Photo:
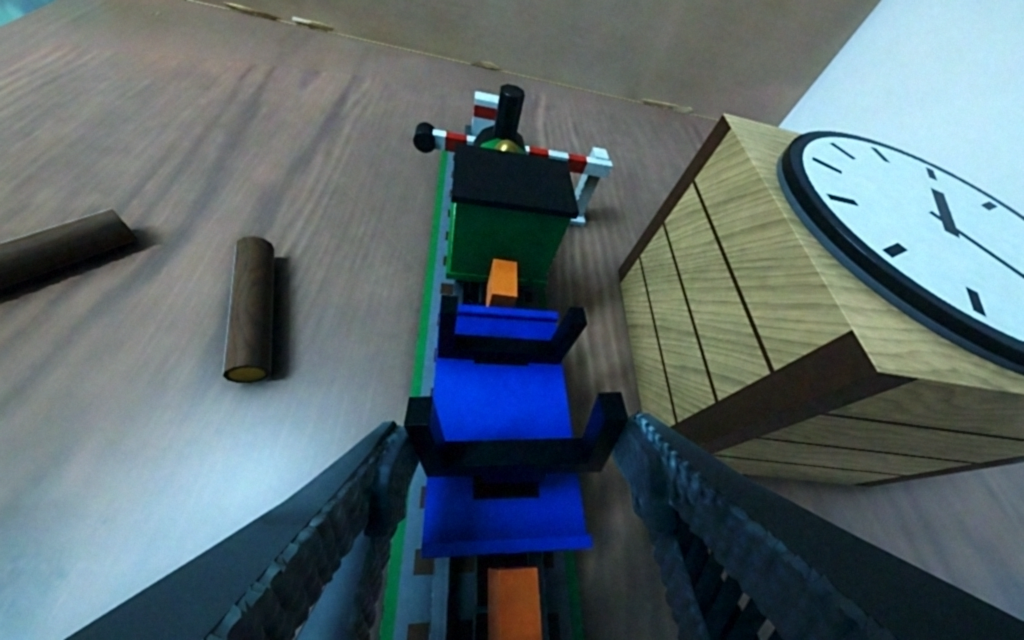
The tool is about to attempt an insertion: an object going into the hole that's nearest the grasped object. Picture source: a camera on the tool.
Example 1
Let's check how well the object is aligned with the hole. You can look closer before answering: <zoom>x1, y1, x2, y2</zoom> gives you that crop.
<zoom>440, 340, 640, 540</zoom>
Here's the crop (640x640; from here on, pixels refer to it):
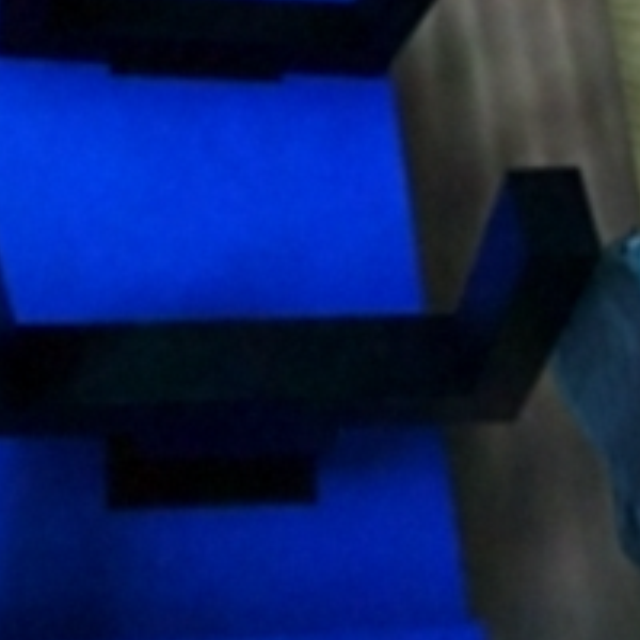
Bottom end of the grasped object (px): x=236, y=424
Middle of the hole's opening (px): x=211, y=449
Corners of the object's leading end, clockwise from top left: x=144, y=391, x=325, y=386, x=331, y=458, x=142, y=464
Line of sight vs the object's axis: 20 deg
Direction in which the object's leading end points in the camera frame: [-0.01, 0.69, 0.73]
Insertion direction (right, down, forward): [-0.20, 0.55, 0.81]

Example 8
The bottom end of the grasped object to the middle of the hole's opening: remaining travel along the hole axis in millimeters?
Can't tell exactly from nearly end-on: about 9 to 24 mm. A side view would settle it.
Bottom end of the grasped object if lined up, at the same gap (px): x=233, y=428
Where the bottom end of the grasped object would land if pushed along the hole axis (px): x=214, y=445

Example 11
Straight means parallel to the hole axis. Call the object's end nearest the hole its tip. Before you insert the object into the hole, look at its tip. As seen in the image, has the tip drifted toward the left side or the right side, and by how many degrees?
The right side, 11 degrees

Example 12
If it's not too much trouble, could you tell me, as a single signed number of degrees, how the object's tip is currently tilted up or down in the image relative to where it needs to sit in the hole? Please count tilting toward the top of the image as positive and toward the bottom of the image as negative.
-9°

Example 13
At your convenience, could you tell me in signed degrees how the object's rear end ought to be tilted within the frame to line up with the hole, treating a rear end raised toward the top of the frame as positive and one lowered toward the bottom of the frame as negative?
-9°

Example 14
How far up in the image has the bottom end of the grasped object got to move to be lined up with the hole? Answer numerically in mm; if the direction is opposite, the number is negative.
0

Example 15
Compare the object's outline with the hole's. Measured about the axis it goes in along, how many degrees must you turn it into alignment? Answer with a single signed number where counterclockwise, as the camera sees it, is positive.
+2 degrees
